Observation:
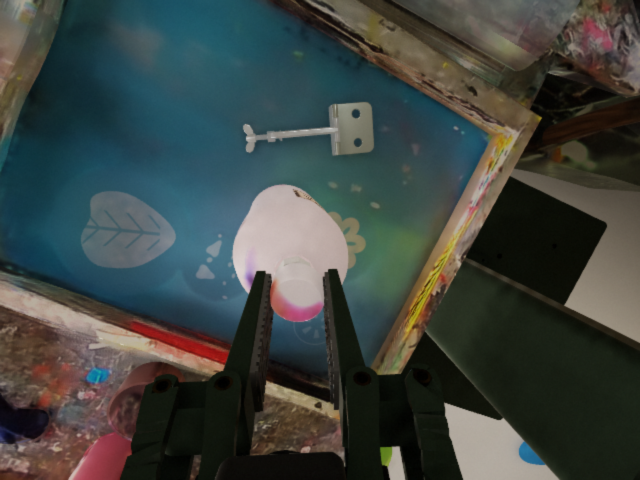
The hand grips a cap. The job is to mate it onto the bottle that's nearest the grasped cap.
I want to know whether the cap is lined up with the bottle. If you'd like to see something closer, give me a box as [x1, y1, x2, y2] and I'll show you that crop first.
[250, 250, 350, 350]
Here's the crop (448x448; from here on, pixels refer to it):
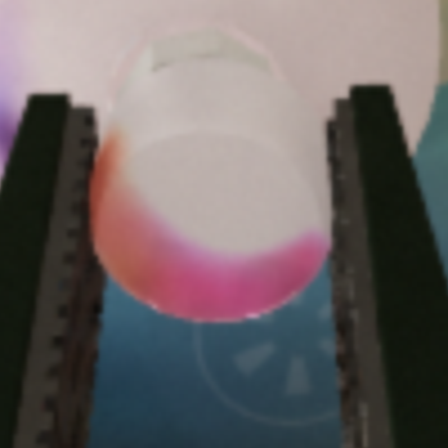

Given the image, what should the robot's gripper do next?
Swing the cap's back end 6.8° right and 7.0° closer to the camera, pivoting on its leading end. Shift the cap 2.1 mm farther from the camera. Then guide it straight on.

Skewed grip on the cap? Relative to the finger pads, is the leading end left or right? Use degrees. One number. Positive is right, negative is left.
+0.2
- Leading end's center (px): (214, 161)
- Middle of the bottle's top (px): (205, 133)
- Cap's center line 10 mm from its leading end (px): (212, 201)
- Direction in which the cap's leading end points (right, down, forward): [-0.04, -0.34, 0.94]
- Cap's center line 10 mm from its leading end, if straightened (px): (220, 189)
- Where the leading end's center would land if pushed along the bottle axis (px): (204, 117)
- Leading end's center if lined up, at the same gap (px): (215, 178)
